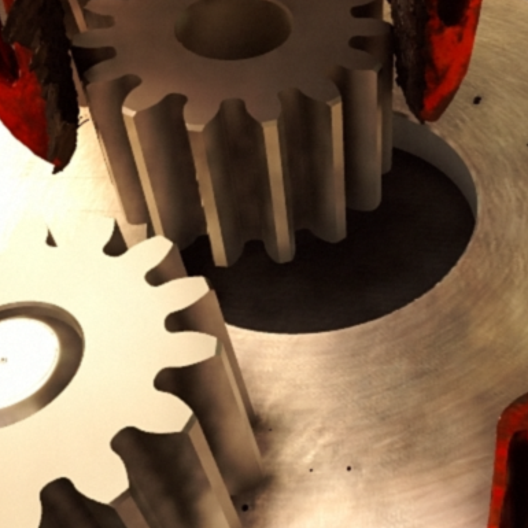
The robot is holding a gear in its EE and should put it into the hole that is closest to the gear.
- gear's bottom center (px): [254, 165]
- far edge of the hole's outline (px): [291, 107]
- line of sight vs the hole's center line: 48°
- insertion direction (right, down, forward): [0.05, 0.68, 0.73]
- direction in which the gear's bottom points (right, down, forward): [-0.03, 0.65, 0.76]
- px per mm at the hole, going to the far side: 4.4
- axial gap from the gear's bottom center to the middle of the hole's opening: 4 mm
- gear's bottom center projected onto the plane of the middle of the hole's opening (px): [259, 186]
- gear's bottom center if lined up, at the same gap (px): [310, 182]
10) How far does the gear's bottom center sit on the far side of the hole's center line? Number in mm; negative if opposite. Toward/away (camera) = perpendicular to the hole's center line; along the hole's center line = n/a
6
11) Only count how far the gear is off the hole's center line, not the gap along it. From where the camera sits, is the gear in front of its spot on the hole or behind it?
behind
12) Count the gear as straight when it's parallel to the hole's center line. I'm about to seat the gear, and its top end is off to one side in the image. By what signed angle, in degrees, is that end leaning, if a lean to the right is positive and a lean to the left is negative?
4°
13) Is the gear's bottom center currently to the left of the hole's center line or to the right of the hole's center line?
left
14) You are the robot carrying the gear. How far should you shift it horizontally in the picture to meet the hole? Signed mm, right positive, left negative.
+8 mm
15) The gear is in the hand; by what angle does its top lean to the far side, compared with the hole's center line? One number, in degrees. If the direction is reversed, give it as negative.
-3
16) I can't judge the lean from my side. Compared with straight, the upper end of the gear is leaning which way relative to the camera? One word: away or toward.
toward
